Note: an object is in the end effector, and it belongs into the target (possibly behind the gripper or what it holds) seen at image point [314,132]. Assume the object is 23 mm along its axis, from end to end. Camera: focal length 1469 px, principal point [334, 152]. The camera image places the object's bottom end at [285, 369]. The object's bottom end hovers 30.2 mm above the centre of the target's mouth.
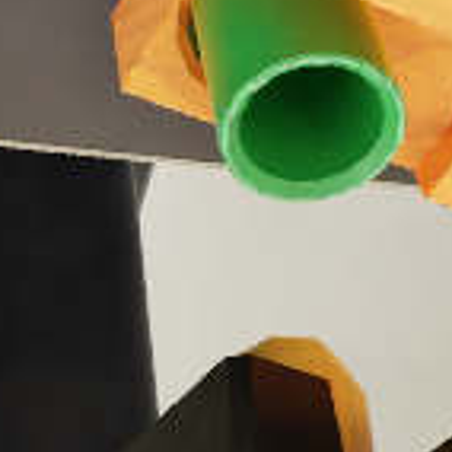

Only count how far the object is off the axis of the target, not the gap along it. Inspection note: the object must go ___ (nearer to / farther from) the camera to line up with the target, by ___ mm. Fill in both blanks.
Farther from, 2.9 mm
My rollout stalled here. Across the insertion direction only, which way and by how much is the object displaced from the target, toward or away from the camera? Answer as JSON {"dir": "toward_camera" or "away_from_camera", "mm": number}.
{"dir": "toward_camera", "mm": 2.9}
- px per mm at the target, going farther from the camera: 8.1
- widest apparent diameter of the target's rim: 162 px
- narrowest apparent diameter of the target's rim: 123 px
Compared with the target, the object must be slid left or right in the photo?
Right
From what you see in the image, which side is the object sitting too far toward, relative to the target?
The left
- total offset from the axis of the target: 7.9 mm
